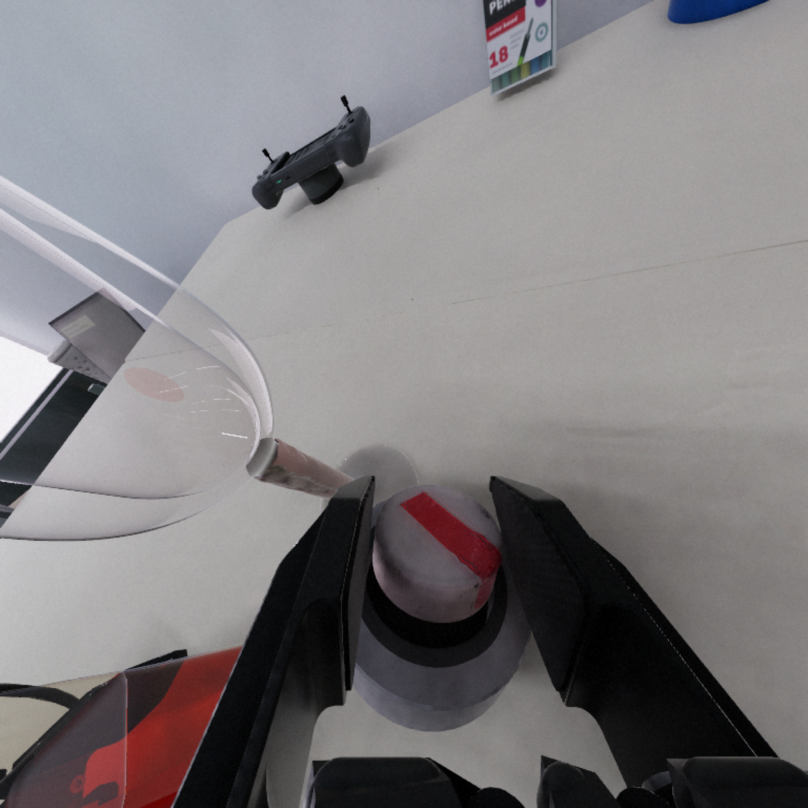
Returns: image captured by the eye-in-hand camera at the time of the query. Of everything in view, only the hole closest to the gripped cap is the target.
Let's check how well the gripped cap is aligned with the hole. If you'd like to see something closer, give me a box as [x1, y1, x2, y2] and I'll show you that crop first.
[320, 460, 570, 710]
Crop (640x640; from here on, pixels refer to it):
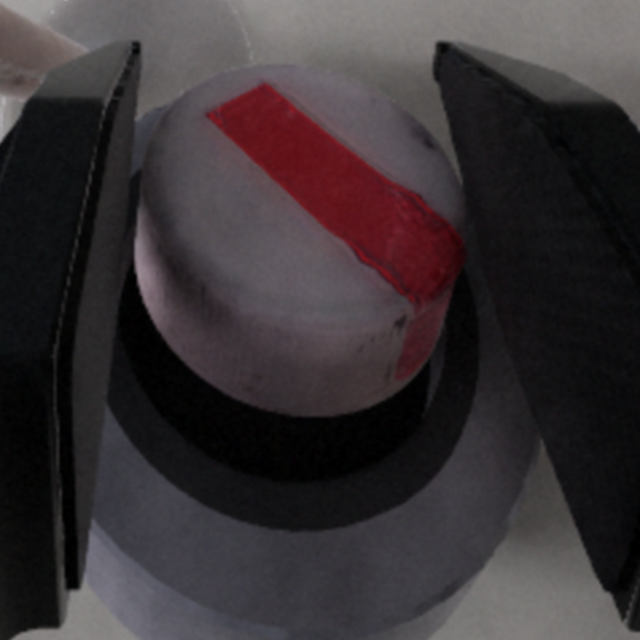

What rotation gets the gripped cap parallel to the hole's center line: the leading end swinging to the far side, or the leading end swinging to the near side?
Far side

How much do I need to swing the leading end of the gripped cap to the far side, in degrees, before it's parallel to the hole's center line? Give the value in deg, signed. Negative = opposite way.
6

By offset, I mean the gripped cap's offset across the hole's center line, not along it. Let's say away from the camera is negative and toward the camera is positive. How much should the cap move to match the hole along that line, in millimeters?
+1.8 mm

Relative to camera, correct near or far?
Near
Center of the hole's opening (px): (280, 282)
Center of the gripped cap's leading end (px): (288, 249)
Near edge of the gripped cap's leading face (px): (257, 408)
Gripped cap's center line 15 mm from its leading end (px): (304, 162)
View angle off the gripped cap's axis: 39°
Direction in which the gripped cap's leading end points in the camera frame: [-0.08, 0.91, 0.41]
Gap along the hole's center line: 4.6 mm
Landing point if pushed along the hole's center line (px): (284, 269)
